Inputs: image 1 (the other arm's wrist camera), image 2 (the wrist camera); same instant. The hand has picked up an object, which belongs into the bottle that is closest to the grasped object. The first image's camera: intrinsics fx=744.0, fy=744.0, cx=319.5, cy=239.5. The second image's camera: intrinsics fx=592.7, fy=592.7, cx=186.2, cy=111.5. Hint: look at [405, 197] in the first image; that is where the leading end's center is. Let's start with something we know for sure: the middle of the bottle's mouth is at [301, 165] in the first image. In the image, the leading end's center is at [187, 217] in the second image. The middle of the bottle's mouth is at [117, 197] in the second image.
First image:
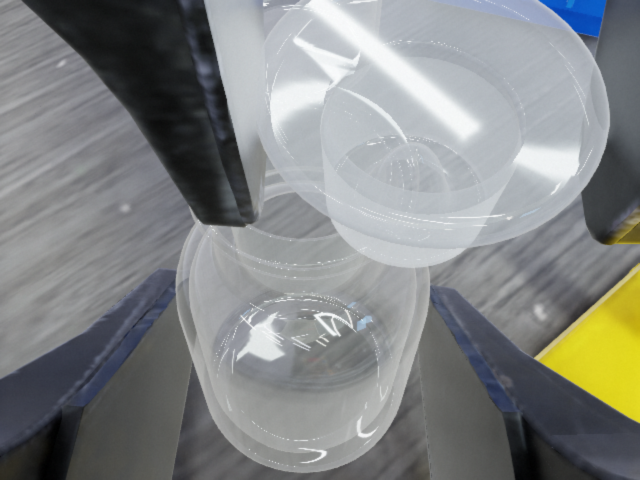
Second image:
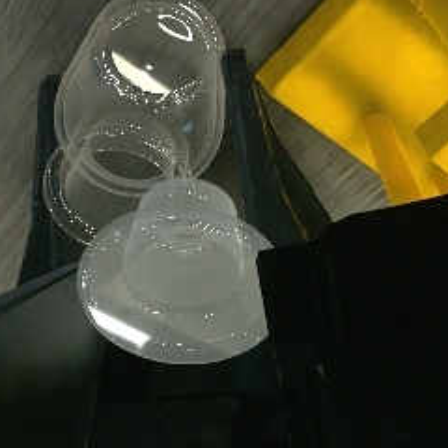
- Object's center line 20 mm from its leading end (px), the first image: [428, 95]
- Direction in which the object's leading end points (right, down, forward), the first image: [-0.02, 0.51, 0.86]
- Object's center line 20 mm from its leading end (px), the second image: [181, 288]
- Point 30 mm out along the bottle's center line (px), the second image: [88, 305]
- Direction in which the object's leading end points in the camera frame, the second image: [0.05, -0.50, 0.86]
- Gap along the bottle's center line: 1.7 mm
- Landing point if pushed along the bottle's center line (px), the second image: [187, 212]
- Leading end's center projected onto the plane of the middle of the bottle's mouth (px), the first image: [404, 204]
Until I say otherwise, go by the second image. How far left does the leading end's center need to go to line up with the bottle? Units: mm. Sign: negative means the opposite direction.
15.4
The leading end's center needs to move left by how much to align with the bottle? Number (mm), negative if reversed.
15.4
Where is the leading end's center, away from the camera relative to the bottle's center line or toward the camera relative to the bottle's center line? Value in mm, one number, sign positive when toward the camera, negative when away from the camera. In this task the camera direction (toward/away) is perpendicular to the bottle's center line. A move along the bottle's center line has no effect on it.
-0.6
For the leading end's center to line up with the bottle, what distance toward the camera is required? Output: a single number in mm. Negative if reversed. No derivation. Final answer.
0.6
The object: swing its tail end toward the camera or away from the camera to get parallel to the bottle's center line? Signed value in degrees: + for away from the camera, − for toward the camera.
-1
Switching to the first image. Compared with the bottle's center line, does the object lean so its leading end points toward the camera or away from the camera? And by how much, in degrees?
Away, 1 degree
